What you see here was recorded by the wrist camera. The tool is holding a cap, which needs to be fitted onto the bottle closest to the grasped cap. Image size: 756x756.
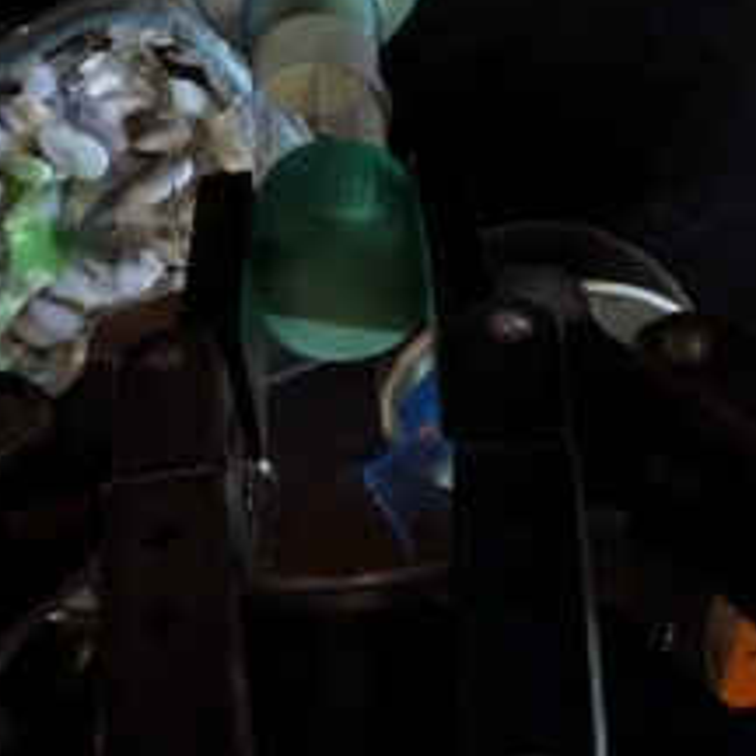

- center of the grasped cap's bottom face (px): (336, 210)
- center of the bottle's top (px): (322, 178)
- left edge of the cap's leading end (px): (253, 216)
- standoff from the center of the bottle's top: 7 mm
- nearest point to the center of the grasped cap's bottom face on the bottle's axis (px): (324, 210)
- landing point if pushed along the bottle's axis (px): (333, 178)
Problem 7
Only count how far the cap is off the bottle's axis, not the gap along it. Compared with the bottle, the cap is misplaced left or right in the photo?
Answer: Right
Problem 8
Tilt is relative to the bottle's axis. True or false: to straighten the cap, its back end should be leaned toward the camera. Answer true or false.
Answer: false
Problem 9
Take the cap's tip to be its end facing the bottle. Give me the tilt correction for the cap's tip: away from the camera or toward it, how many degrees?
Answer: Toward the camera, 11°
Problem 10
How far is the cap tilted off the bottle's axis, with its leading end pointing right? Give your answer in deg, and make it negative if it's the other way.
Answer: 1
